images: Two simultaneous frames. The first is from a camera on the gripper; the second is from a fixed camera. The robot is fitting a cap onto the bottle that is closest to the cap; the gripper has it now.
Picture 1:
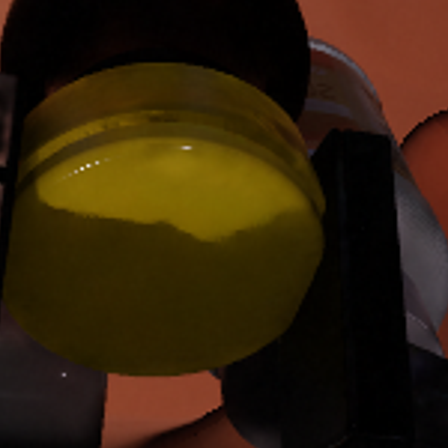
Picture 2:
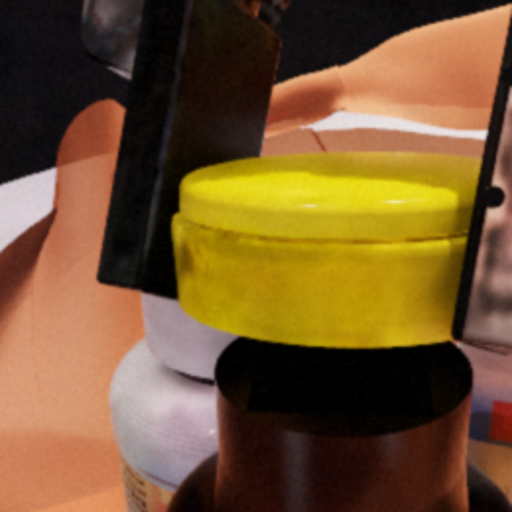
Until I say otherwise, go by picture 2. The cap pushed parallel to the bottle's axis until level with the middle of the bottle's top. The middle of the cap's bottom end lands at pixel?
[344, 366]
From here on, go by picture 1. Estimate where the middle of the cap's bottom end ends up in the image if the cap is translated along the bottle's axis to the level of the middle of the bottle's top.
[154, 158]
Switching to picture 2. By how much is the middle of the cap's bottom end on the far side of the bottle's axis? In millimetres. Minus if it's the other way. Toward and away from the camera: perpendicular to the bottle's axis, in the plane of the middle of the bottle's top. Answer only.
0.2
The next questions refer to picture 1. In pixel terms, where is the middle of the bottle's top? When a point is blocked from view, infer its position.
[157, 156]
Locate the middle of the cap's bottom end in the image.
[155, 196]
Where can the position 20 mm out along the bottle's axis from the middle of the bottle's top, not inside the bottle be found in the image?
[160, 238]
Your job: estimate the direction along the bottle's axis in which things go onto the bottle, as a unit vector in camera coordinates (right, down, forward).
[-0.02, -0.55, 0.84]
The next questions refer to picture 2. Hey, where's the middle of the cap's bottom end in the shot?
[346, 293]
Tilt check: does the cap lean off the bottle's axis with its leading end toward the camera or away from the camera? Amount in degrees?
9° toward
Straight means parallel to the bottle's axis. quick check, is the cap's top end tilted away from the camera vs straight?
yes
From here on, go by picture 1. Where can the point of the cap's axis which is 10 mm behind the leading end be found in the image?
[159, 250]
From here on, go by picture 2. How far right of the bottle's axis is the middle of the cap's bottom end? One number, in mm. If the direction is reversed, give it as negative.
0.5
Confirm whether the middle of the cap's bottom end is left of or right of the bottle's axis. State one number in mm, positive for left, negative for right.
-0.5
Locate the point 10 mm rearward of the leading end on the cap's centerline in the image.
[348, 209]
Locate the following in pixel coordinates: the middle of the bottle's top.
[340, 367]
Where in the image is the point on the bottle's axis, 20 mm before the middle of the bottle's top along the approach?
[343, 213]
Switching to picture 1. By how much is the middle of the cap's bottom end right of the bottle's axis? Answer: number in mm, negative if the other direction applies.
-0.4
